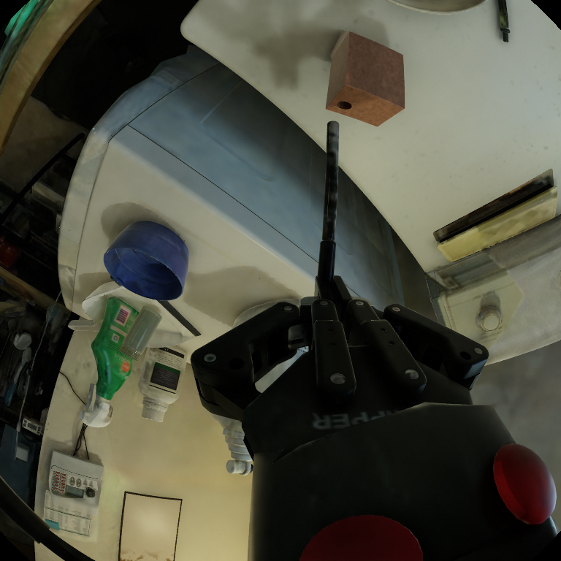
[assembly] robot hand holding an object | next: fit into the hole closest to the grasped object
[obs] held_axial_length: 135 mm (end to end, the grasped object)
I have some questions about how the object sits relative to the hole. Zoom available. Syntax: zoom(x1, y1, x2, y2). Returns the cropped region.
zoom(280, 90, 380, 190)
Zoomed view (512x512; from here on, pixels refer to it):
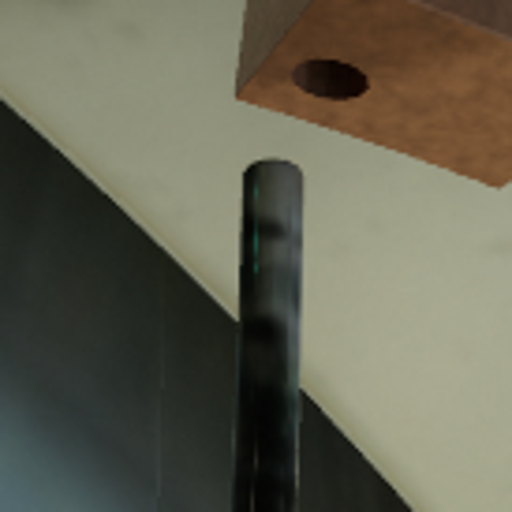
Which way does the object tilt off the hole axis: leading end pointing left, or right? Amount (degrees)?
Left, 5°
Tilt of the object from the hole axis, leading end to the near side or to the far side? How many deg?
0°
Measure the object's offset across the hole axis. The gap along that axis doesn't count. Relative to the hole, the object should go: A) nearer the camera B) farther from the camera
B
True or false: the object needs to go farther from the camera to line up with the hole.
True
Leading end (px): [273, 168]
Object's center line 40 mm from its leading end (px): [267, 437]
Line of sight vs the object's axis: 61°
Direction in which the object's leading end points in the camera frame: [0.06, -0.99, -0.11]
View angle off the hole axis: 57°
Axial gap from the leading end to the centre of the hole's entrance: 17.8 mm
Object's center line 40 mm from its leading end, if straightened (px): [238, 435]
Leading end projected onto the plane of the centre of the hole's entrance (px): [285, 64]
